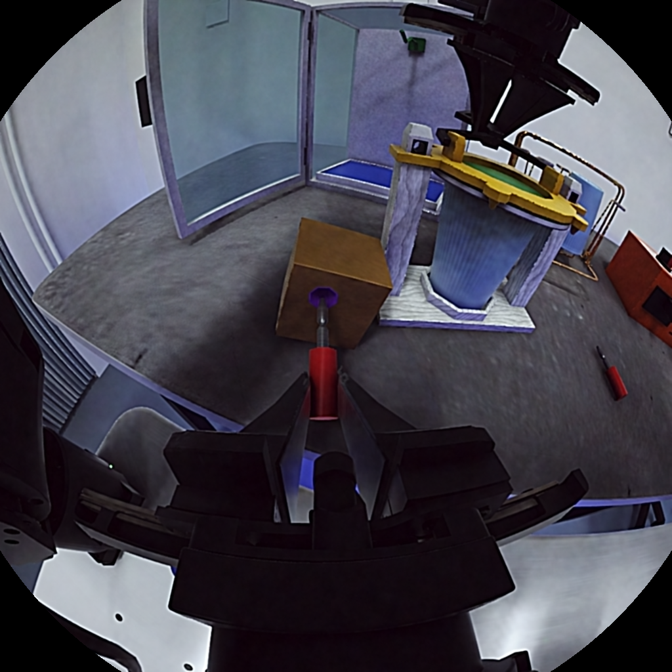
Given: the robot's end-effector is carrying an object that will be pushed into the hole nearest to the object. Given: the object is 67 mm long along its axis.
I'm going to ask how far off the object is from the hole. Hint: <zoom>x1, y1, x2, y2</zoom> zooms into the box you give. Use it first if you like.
<zoom>250, 250, 390, 390</zoom>
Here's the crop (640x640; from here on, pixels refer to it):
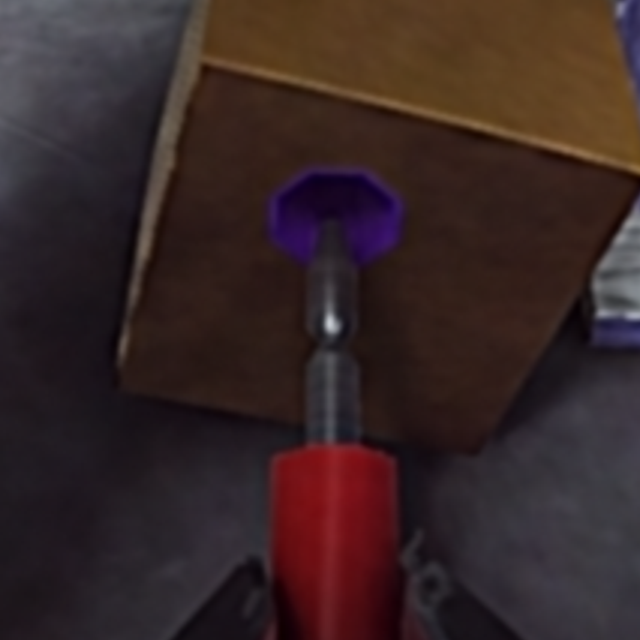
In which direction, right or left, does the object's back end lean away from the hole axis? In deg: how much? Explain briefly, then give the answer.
Leading end at (331, 222)
50 mm back along its center line: (335, 617)
If it were straight, that would be at (326, 566)
The difference has a component of 9.7 px right
At about 9.57 px/mm, that's 9.7 / 9.57 = 1.0 mm
Its back end leans asin(1.0 / 50) = 1° that way, so its leading end points left
Answer: 1° right
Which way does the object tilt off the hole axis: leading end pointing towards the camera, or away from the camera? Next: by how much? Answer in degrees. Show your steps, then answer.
Leading end at (331, 222)
50 mm back along its center line: (335, 617)
If it were straight, that would be at (326, 566)
The difference has a component of 67.5 px away from the camera
At about 4.82 px/mm, that's 67.5 / 4.82 = 14.0 mm
Its back end leans asin(14.0 / 50) = 16° that way, so its leading end points towards the camera
Answer: 16° towards
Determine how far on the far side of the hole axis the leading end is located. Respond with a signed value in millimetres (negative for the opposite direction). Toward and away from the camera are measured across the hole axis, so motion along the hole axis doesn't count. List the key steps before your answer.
Leading end at (331, 222), hole at (335, 220)
Gap along the axis ≈ 2.4 mm
Pushed straight in, it lands at (332, 209)
Its miss has a component of 10.5 px towards the camera
Scale that way ≈ 5.81 px/mm
Offset = 10.5 / 5.81 = 1.8 mm
Answer: -1.8
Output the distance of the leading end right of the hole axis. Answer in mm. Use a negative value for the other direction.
-0.4
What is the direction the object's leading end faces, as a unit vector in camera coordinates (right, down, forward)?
[-0.03, -0.92, 0.39]
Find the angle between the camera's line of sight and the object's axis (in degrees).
59
